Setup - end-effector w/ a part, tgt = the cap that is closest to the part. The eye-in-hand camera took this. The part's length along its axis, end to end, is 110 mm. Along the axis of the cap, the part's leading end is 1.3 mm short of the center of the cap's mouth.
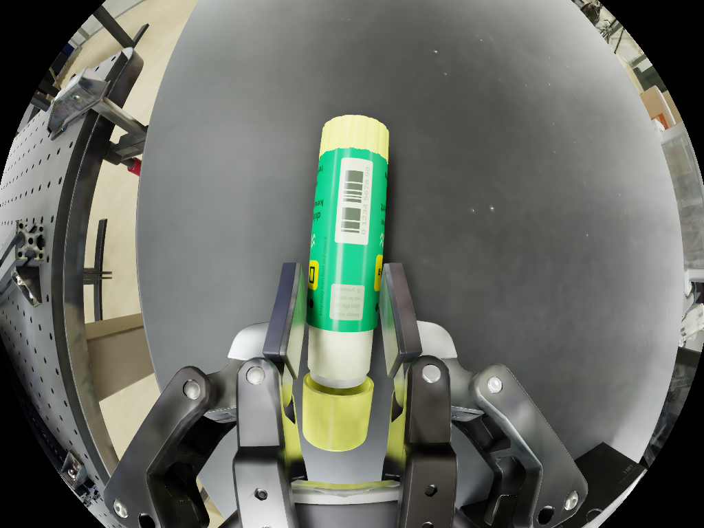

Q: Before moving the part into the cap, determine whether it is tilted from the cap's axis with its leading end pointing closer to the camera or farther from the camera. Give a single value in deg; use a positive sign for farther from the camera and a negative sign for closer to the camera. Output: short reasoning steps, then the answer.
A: If it were straight, the part would be seen about 66° from end-on
It's seen about 64° from end-on
Its rear end leans 66 - 64 = 2° closer to the camera, so its leading end points farther from the camera
Answer: 2
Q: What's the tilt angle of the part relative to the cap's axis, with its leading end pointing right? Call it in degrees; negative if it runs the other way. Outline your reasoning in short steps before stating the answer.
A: Leading end at (338,376)
50 mm back along its center line: (345,263)
If it were straight, that would be at (347,263)
The difference has a component of 1.5 px left
At about 2.41 px/mm, that's 1.5 / 2.41 = 0.6 mm
Its rear end leans asin(0.6 / 50) = 1° that way, so its leading end points right
Answer: 1
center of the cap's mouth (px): (338,380)
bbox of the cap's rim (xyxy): [306, 369, 369, 395]
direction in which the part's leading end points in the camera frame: [-0.07, 1.00, 0.00]
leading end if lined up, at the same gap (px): (338,378)
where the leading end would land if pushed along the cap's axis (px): (337,378)
